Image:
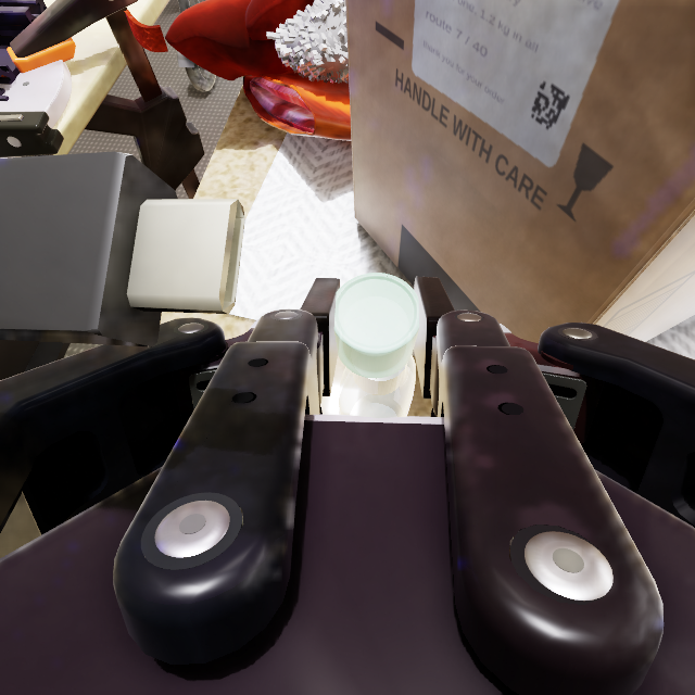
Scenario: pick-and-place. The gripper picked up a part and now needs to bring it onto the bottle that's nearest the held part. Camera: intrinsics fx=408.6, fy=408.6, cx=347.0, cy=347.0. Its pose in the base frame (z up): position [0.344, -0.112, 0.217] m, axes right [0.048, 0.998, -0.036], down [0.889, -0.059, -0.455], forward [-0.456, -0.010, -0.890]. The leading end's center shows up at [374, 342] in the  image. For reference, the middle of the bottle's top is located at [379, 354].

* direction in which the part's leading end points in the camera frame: [0.04, 0.40, 0.92]

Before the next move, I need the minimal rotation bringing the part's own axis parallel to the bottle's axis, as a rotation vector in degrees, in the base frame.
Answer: [0, -3, 0]

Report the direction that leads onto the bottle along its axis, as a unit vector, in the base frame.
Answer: [0.00, 0.00, -1.00]

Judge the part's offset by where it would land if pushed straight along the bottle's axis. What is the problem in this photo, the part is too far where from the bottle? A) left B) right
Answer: A

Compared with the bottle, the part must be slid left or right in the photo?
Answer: Right
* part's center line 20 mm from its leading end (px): [375, 311]
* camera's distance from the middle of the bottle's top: 13.5 cm
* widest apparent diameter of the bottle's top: 58 px
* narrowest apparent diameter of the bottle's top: 52 px

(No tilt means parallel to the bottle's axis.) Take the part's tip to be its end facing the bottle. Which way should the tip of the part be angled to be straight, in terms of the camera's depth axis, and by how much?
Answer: Toward the camera, 4°

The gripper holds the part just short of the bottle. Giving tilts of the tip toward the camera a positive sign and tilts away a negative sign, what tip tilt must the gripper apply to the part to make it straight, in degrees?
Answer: +4°

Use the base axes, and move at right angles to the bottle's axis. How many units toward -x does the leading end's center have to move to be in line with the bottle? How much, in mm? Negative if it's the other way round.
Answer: -0.5

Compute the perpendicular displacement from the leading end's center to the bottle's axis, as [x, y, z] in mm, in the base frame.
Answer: [0.5, 1.9, 0.0]

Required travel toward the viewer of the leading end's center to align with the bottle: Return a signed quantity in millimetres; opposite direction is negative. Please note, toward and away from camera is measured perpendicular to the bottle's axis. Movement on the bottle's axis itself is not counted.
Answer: 0.2

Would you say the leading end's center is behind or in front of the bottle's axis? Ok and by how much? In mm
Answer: behind, 0.2 mm
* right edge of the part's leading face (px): [413, 344]
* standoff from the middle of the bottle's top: 8.0 mm
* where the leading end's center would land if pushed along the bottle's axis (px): [373, 353]
